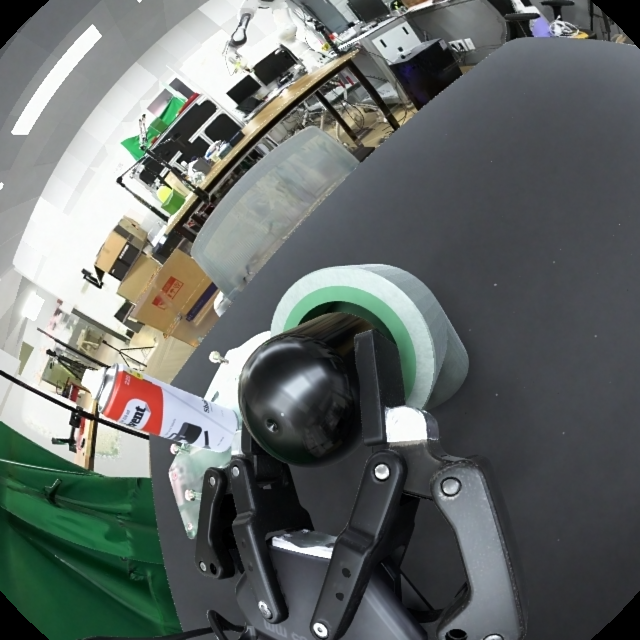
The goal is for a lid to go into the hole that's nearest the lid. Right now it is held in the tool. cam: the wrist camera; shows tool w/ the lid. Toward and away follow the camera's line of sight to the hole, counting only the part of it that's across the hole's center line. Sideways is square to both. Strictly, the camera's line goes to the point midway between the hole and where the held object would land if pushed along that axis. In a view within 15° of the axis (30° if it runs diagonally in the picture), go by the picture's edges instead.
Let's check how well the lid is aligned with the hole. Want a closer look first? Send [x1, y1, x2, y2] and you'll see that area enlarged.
[240, 210, 490, 460]
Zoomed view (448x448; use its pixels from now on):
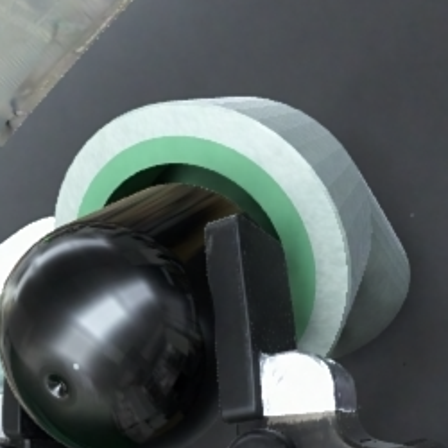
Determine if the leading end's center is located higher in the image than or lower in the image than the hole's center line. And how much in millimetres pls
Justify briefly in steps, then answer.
Leading end at [184, 285], hole at [182, 271]
Gap along the axis ≈ 3.0 mm
Pushed straight in, it lands at [189, 281]
Its miss has a component of 12.2 px toward the bottom of the picture
Scale that way ≈ 3.79 px/mm
Offset = 12.2 / 3.79 = 3.2 mm
So: lower, 3.2 mm
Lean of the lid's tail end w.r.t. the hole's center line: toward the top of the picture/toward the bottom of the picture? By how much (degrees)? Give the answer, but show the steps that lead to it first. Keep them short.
Leading end at [184, 285]
50 mm back along its center line: [67, 378]
If it were straight, that would be at [63, 375]
The difference has a component of 4.5 px toward the bottom of the picture
At about 5.46 px/mm, that's 4.5 / 5.46 = 0.8 mm
Its tail end leans asin(0.8 / 50) = 1° that way, so its leading end points toward the top of the picture
So: down, 1°
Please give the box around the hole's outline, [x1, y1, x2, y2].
[93, 163, 287, 367]
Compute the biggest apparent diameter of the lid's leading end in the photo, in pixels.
204 px
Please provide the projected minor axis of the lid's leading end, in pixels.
173 px
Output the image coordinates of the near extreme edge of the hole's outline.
[262, 208]
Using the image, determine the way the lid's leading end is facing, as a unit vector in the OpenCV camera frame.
[0.49, -0.20, 0.85]
